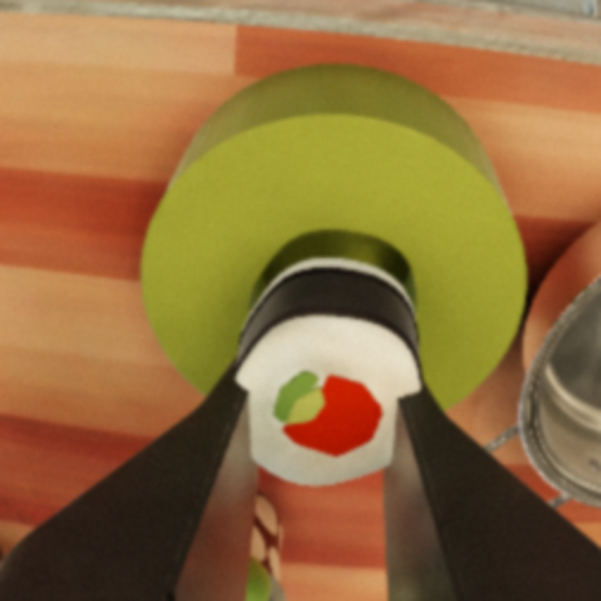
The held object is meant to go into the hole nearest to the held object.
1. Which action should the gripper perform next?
Swing the held object's rear end 11° away from the camera, pivoting on its leading end. Then guide it straight in.
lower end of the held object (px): [329, 333]
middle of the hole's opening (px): [332, 301]
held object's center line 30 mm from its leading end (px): [323, 411]
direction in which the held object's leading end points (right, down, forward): [0.02, -0.26, 0.97]
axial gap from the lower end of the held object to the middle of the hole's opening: 11.8 mm
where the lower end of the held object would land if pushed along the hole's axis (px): [330, 300]
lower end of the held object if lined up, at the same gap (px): [331, 334]
